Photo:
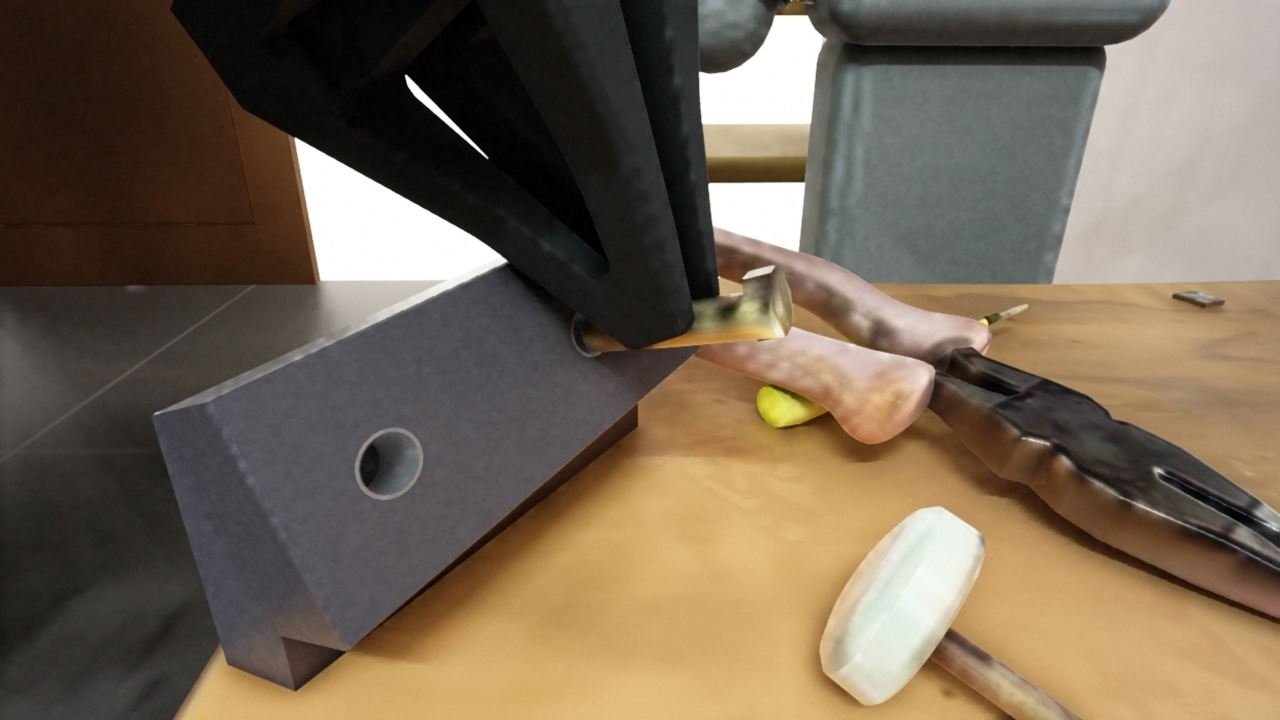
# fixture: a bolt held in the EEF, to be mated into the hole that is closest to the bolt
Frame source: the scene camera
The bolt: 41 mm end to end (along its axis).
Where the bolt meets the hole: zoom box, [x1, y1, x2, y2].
[550, 210, 790, 450]
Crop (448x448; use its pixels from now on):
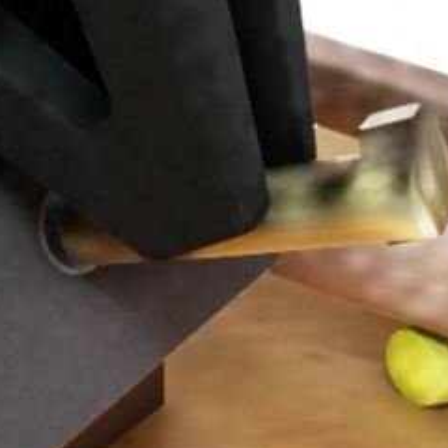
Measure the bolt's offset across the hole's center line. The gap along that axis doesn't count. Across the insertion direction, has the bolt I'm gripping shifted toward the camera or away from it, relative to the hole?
It has shifted toward the camera.
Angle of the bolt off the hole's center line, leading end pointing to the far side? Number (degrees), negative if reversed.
-1.2
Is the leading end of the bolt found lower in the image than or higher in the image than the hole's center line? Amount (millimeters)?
lower, 0.2 mm
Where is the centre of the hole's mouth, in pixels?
[75, 226]
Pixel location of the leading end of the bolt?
[78, 228]
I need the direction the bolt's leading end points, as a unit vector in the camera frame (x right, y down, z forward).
[-0.80, 0.06, 0.60]
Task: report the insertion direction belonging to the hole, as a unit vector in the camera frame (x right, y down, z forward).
[-0.77, 0.13, 0.62]
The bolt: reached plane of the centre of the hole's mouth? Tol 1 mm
yes
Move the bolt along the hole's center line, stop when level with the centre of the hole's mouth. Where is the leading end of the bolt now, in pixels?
[72, 229]
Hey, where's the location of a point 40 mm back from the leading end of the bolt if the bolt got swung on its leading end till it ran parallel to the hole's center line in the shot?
[422, 155]
